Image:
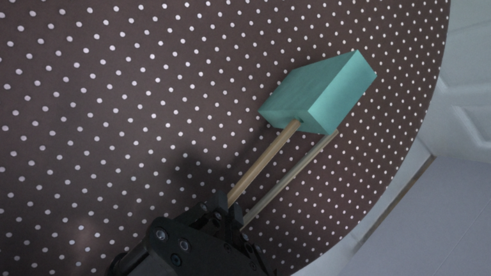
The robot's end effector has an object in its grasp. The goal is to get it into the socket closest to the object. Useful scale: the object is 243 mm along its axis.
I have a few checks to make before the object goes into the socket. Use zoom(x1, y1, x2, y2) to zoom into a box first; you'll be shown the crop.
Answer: zoom(240, 60, 340, 160)
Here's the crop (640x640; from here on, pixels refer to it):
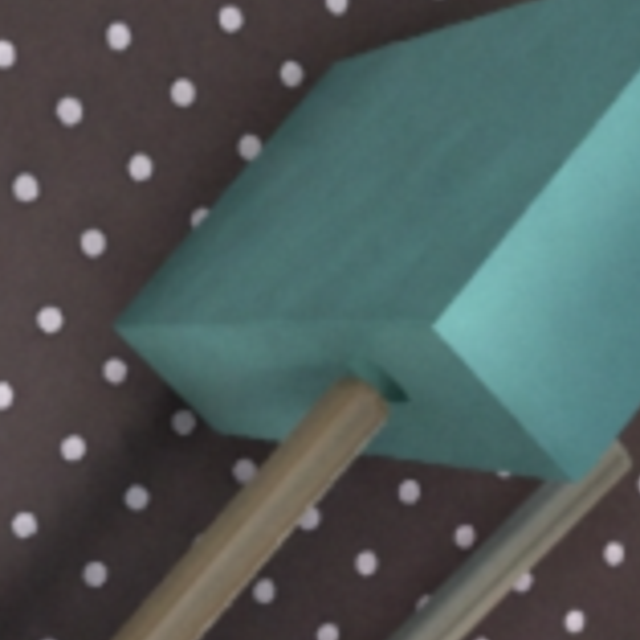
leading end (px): (370, 389)
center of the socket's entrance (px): (377, 380)
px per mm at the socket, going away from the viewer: 3.2
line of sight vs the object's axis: 75°
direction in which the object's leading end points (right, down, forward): [0.66, -0.75, 0.07]
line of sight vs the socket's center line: 71°
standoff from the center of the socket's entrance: 1.9 mm
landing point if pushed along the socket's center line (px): (381, 375)
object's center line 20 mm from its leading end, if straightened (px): (249, 537)
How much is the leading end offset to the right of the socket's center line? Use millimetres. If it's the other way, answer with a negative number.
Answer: 0.0
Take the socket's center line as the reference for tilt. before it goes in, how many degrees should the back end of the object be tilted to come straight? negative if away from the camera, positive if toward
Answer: +4°
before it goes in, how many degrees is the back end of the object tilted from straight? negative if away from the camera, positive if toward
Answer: -4°
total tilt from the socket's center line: 4°
